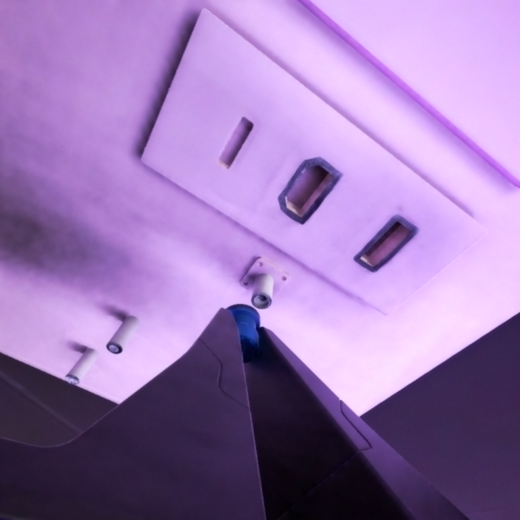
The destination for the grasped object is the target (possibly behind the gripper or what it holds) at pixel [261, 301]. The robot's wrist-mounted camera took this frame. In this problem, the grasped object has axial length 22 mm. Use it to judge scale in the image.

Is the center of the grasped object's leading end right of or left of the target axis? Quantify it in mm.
left, 6.5 mm
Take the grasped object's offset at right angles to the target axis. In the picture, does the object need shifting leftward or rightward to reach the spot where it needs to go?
It needs shifting rightward.
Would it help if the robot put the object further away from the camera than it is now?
Yes
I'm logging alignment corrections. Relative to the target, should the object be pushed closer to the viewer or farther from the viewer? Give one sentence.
It should be pushed farther from the viewer.
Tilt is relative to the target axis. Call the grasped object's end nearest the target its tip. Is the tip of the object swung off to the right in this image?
No.
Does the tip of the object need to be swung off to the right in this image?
Yes.
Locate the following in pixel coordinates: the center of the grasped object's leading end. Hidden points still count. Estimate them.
(240, 318)
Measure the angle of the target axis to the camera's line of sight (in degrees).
38 degrees
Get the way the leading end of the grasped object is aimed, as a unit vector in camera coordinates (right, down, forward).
[0.00, -0.51, 0.86]
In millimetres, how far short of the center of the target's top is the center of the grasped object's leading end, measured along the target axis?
16.1 mm
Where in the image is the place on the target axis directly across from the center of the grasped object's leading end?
(257, 329)
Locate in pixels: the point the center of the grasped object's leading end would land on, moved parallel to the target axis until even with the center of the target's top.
(246, 291)
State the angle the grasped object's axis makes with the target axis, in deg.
6 degrees
